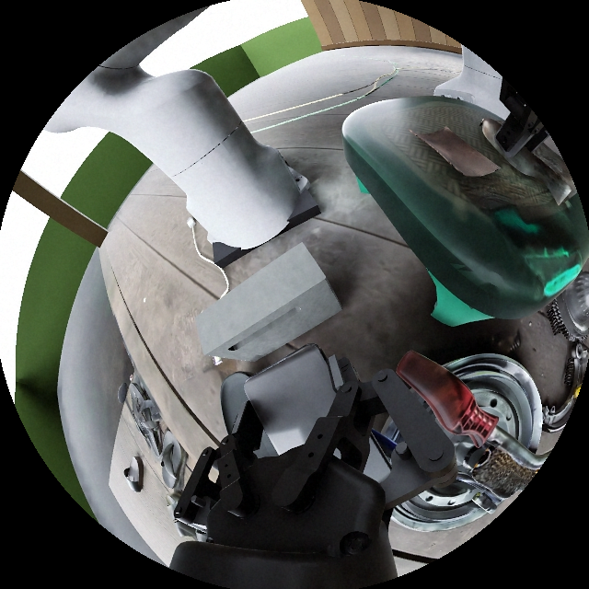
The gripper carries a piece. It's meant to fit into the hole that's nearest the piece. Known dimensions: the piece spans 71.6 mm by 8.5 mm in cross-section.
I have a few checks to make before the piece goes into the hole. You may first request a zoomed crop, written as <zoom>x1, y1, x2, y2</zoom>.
<zoom>180, 250, 380, 450</zoom>
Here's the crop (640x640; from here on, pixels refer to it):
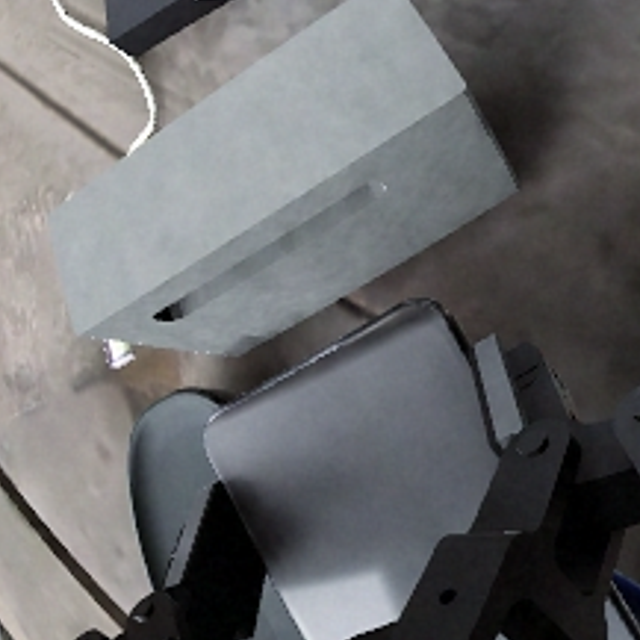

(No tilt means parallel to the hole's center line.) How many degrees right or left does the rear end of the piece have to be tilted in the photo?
3° left.

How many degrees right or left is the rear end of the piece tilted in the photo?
3° right.

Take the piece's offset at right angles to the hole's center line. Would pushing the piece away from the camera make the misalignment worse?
No

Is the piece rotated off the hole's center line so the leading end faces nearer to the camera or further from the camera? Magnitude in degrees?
nearer, 3 degrees
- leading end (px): (307, 359)
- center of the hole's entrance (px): (264, 258)
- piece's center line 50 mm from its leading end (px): (407, 543)
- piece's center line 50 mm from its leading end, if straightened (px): (397, 549)
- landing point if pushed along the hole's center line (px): (259, 248)
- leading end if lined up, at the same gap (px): (310, 365)
